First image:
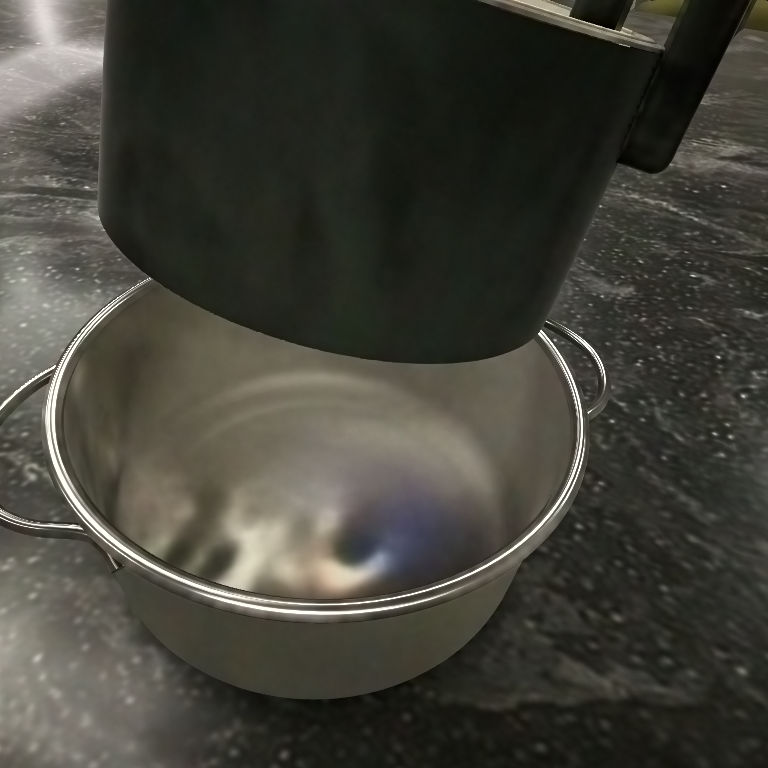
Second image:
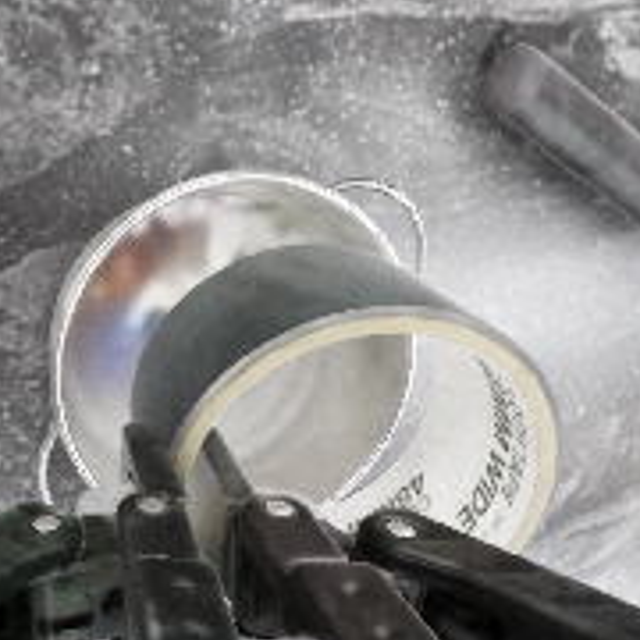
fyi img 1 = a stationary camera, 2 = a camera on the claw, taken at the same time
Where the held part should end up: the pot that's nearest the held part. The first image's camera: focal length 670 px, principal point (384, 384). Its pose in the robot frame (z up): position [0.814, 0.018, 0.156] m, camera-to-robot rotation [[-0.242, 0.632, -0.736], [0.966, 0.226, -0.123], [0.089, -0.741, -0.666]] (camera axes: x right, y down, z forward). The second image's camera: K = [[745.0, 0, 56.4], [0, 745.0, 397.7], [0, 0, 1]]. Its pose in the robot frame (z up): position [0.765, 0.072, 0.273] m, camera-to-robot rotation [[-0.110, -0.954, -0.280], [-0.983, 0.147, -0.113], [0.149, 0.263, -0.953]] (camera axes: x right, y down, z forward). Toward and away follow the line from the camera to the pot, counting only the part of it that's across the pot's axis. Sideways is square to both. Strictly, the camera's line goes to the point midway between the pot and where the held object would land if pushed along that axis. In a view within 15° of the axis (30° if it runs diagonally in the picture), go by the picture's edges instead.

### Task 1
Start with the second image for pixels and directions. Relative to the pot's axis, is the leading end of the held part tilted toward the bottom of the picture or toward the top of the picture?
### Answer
Up
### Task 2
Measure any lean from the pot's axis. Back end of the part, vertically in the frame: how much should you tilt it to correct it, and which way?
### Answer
13°, up
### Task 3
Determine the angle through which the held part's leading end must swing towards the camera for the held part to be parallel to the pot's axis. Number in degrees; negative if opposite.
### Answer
1
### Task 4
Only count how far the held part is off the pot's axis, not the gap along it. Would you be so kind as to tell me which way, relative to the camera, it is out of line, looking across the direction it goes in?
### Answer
Toward the camera
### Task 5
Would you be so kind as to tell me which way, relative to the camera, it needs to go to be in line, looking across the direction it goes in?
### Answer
Away from the camera
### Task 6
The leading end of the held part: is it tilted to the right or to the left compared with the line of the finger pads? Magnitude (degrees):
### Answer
0°
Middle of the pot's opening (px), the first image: (327, 373)
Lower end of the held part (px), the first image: (337, 236)
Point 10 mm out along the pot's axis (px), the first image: (329, 339)
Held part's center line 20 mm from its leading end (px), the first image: (362, 136)
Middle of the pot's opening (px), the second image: (241, 371)
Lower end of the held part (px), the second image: (289, 401)
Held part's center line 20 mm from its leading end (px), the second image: (314, 436)
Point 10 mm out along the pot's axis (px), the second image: (253, 378)
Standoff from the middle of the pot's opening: 36 mm
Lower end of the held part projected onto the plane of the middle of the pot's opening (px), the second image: (238, 370)
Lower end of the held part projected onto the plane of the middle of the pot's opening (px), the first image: (330, 374)
